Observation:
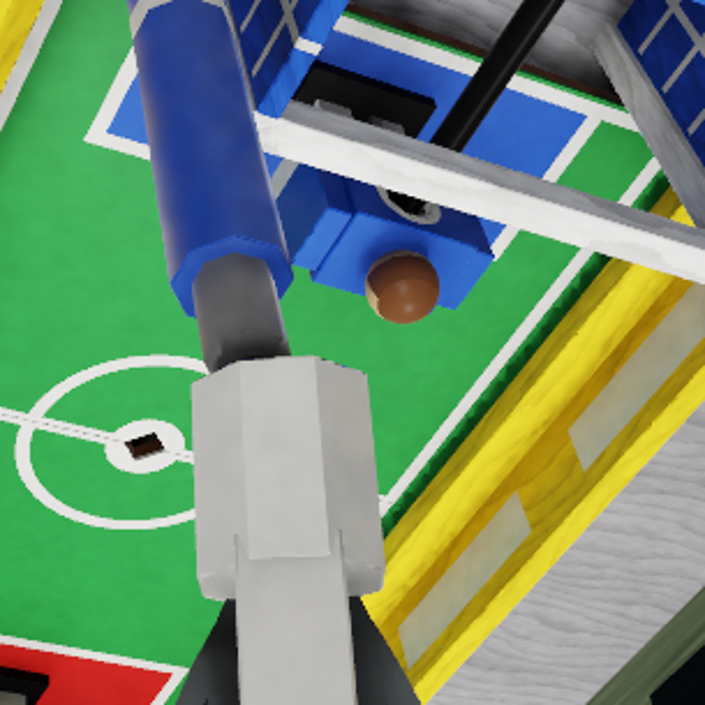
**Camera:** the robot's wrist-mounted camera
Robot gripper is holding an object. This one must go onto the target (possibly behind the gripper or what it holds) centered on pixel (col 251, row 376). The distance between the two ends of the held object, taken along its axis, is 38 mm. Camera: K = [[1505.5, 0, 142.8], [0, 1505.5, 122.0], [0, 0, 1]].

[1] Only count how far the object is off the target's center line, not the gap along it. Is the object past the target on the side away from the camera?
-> No
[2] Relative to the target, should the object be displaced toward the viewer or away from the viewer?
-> Away from the viewer
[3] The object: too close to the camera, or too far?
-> Too close
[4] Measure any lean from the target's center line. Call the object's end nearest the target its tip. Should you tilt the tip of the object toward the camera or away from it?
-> away
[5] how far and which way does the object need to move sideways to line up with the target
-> 2.4 mm left
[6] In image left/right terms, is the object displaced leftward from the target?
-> No
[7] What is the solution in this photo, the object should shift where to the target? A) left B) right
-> A
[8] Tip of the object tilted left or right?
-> Right
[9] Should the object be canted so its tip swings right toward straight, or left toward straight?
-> Left
